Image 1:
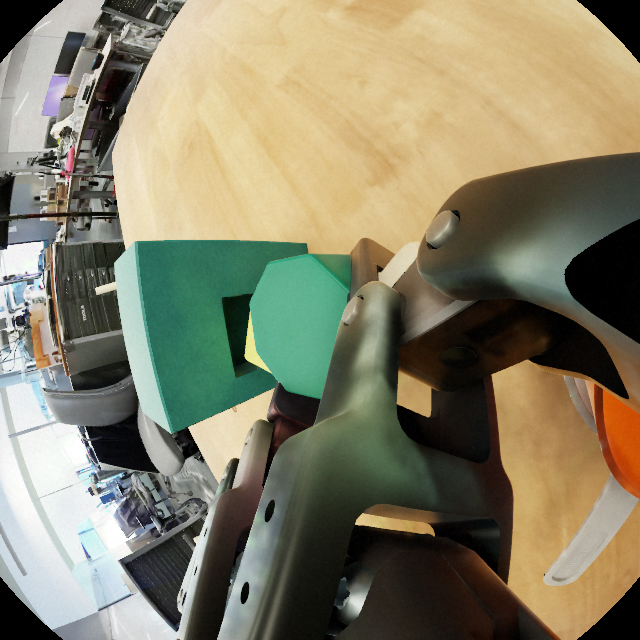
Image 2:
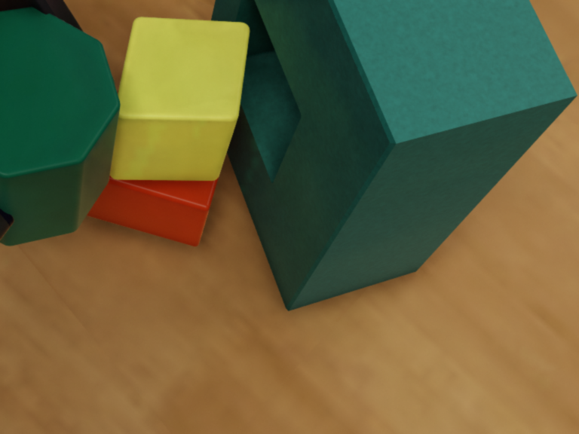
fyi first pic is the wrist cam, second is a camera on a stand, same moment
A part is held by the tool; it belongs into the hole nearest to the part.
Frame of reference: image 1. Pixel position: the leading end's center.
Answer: (293, 317)
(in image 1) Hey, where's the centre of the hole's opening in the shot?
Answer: (258, 330)
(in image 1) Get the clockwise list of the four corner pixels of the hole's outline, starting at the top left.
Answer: (221, 297), (280, 289), (290, 357), (235, 378)
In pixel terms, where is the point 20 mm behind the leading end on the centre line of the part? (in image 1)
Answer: (340, 317)
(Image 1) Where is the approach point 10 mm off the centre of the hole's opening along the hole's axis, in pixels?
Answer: (272, 330)
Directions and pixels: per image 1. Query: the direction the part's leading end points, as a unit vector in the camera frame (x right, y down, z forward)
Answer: [-0.78, 0.00, 0.63]
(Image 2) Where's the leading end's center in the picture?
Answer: (106, 115)
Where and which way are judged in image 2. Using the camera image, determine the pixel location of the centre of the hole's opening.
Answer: (259, 86)
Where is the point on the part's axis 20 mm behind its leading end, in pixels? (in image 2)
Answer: (15, 132)
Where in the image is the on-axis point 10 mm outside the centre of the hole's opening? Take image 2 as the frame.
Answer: (222, 95)
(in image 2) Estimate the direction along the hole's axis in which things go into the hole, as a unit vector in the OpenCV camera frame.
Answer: [0.92, -0.26, 0.30]
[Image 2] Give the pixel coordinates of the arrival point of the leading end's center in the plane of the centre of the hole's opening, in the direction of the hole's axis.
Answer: (284, 73)
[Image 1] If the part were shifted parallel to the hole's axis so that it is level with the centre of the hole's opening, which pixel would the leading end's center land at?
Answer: (225, 322)
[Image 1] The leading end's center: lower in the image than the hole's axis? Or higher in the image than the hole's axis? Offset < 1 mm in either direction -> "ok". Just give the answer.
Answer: higher
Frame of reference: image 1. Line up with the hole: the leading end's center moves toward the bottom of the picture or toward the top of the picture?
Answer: down
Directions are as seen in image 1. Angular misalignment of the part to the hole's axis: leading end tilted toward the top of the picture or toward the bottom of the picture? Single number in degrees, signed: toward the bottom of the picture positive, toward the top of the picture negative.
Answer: -2.4
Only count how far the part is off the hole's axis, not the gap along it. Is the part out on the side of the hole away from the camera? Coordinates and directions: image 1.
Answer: No
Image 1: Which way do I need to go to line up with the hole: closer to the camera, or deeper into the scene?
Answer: Deeper into the scene.
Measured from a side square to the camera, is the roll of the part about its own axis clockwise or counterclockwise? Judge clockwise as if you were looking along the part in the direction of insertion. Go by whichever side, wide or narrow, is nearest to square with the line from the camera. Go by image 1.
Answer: counterclockwise
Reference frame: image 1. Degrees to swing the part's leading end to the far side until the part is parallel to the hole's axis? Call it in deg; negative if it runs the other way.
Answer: -1.5
